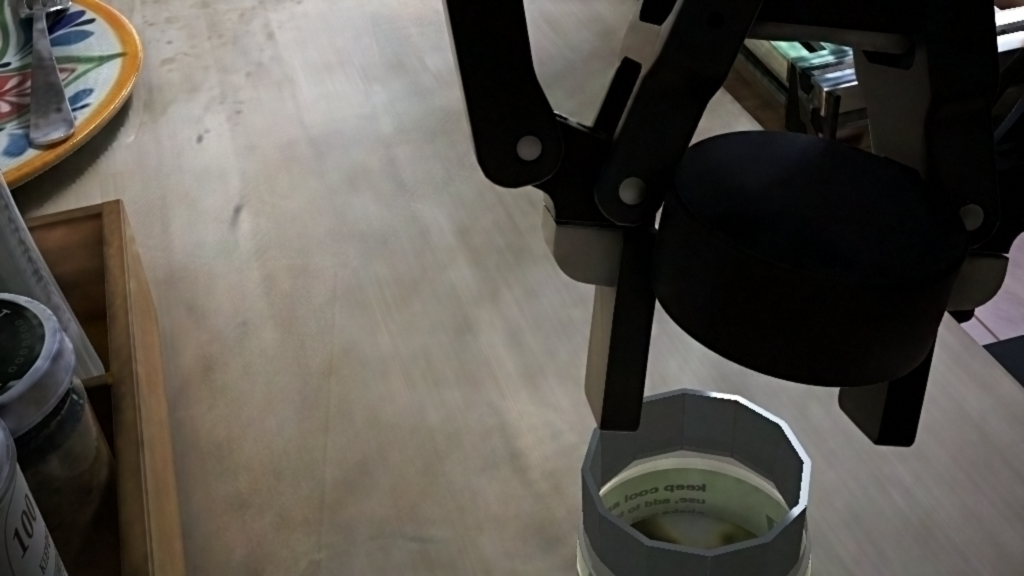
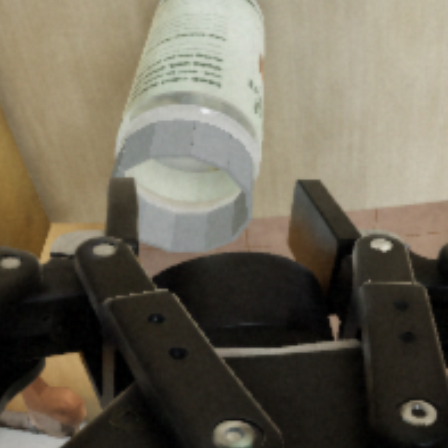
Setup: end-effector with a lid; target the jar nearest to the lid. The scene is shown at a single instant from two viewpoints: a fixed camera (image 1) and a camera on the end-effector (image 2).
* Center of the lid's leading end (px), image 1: (788, 297)
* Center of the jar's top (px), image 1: (696, 465)
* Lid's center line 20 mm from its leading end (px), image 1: (820, 198)
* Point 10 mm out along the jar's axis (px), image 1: (698, 427)
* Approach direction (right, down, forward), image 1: [0.06, 0.79, 0.61]
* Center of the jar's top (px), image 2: (179, 207)
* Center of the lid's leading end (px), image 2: (224, 312)
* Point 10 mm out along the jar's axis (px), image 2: (175, 233)
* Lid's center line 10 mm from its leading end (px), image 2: (229, 346)
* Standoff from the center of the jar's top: 36.4 mm
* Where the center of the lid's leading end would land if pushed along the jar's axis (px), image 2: (232, 207)
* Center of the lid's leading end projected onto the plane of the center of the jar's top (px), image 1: (772, 447)

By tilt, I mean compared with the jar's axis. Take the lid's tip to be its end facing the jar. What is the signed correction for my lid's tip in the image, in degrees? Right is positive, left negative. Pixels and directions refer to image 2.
10°

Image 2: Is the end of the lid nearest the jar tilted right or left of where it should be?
left

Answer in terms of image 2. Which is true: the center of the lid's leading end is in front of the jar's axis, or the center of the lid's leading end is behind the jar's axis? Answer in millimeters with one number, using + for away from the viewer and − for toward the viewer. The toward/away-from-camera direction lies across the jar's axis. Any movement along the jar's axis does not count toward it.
-2.4

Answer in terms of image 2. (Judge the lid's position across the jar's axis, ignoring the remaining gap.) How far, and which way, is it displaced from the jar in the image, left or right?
15.1 mm right

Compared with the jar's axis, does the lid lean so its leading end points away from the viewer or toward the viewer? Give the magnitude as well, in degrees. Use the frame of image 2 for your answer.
Away, 1°

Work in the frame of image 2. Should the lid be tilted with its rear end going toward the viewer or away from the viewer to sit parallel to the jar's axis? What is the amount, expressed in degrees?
Away, 1°

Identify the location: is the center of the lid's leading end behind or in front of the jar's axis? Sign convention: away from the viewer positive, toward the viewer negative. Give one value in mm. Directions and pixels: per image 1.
6.7
